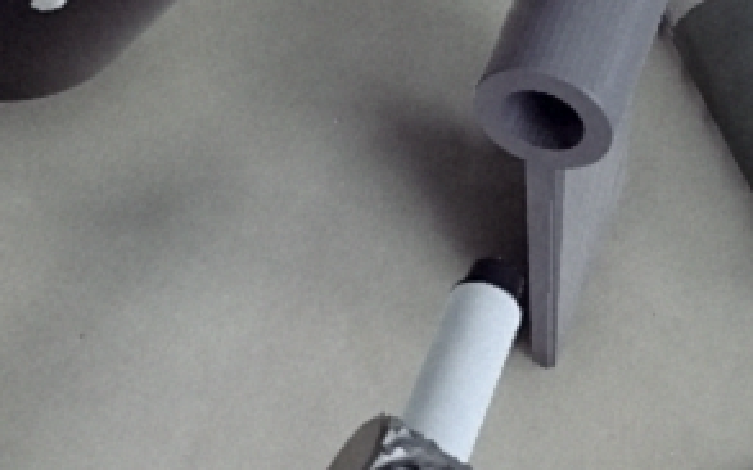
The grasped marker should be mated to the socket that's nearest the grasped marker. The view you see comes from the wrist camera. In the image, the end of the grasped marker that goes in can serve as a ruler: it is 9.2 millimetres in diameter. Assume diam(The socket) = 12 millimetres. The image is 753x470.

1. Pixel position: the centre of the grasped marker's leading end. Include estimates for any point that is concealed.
[496, 276]

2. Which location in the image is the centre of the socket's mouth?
[542, 120]

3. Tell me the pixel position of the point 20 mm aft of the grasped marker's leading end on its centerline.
[450, 396]

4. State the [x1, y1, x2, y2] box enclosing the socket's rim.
[499, 90, 584, 150]

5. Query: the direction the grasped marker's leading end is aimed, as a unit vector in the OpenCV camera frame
[0.30, -0.77, 0.56]

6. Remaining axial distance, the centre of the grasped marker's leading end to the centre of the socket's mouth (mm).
29.6 mm

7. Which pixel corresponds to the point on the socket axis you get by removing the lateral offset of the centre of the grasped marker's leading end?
[471, 296]

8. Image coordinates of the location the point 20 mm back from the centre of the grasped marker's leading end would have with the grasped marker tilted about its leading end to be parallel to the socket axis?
[444, 408]

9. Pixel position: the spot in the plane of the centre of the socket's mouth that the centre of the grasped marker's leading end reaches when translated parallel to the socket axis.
[567, 97]

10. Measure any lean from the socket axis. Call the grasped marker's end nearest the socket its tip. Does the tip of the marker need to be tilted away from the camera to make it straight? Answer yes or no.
no

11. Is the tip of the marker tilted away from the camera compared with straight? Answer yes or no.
yes

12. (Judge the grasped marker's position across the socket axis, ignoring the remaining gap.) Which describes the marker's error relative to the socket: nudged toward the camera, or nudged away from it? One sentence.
It's nudged toward the camera.

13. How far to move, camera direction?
6.9 mm away from the camera.
